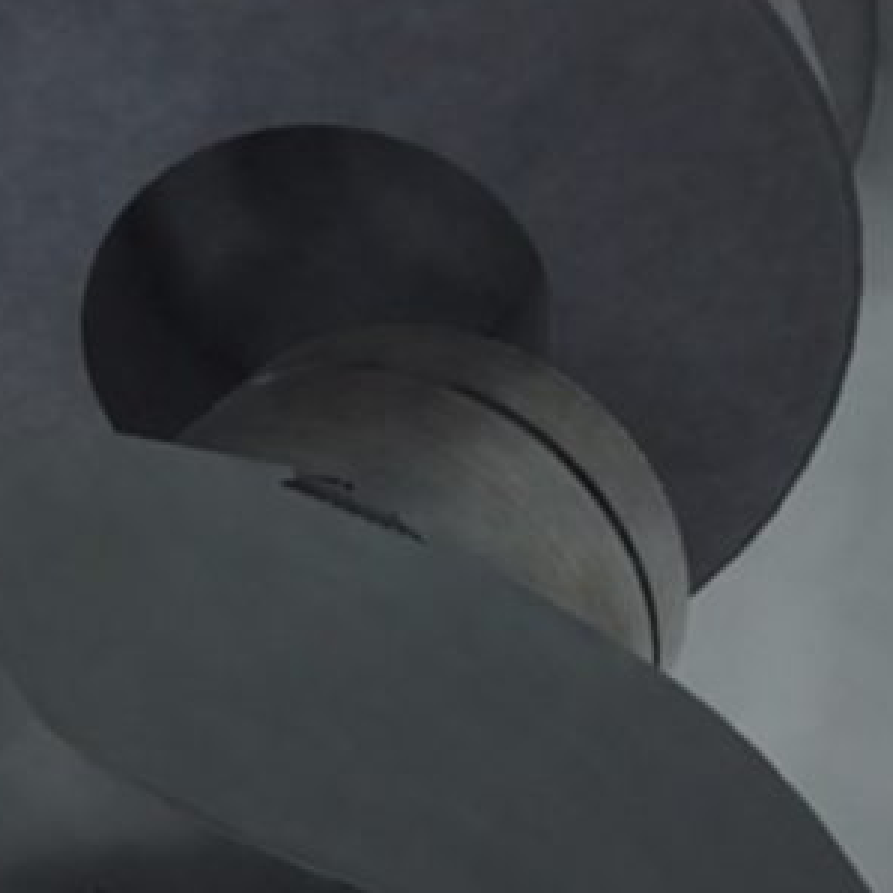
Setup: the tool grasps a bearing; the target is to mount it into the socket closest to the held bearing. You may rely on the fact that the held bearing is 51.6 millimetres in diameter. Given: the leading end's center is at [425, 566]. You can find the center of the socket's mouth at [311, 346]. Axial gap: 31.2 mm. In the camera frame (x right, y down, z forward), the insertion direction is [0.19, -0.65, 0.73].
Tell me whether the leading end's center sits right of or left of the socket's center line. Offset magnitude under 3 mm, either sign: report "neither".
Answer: right
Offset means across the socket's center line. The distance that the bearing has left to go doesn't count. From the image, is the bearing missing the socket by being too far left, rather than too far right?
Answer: No
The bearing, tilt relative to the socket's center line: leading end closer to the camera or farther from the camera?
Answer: farther
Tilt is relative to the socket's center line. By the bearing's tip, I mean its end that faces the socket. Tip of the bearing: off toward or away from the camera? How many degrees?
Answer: Away, 9°
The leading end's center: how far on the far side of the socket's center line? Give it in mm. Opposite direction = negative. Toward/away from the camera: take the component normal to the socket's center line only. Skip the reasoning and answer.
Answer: 5.1
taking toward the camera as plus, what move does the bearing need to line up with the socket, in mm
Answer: +5.1 mm
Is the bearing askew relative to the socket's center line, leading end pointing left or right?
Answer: right
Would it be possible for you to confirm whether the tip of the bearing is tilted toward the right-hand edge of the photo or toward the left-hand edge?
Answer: It is tilted toward the right-hand edge.
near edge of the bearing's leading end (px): [469, 329]
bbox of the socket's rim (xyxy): [82, 125, 555, 532]
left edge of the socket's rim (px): [80, 330]
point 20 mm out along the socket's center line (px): [295, 448]
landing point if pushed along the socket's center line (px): [434, 394]
